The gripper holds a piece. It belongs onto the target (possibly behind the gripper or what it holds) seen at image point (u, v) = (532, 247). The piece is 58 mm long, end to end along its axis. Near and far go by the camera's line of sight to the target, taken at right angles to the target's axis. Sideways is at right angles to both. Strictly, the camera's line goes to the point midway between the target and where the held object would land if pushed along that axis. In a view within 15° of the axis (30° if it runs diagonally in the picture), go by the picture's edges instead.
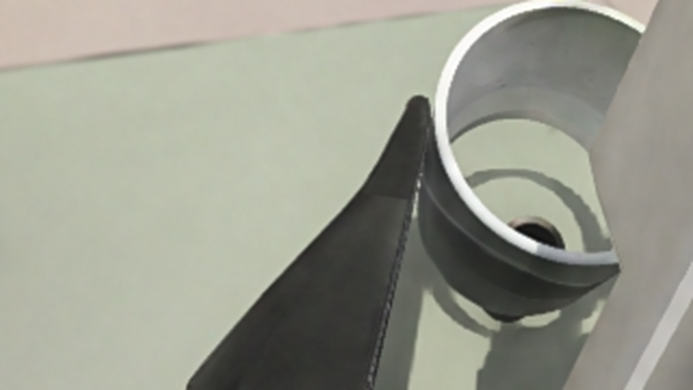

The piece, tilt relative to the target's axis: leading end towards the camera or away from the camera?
away
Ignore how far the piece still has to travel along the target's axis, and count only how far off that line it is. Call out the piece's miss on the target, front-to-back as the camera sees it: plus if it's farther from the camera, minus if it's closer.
+6 mm
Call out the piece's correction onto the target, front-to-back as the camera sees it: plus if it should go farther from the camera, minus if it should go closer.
-6 mm
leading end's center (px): (520, 207)
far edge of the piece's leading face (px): (565, 127)
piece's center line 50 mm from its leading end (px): (568, 134)
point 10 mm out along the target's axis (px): (541, 232)
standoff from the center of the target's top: 6 mm
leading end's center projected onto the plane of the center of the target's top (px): (516, 216)
